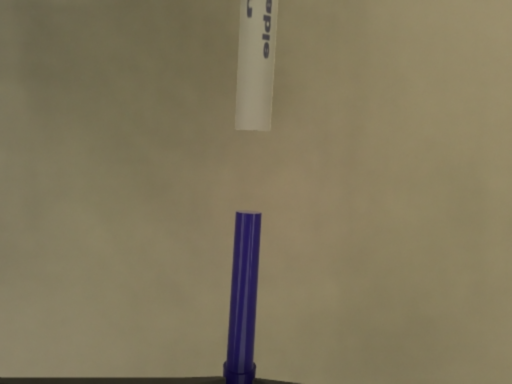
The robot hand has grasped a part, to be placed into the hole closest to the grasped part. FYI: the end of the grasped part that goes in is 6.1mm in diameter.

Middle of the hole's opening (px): [252, 130]
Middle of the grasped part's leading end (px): [248, 211]
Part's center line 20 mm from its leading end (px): [243, 297]
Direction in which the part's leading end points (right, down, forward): [0.06, -1.00, -0.06]
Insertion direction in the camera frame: [0.06, -0.99, -0.16]
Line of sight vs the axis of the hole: 90°
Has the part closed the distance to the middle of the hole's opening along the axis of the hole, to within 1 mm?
No
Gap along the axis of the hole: 18.5 mm
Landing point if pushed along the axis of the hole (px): [253, 130]
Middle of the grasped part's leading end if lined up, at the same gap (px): [248, 208]
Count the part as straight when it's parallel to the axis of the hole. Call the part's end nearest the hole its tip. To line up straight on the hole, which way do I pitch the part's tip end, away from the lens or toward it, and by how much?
Toward the lens, 5°
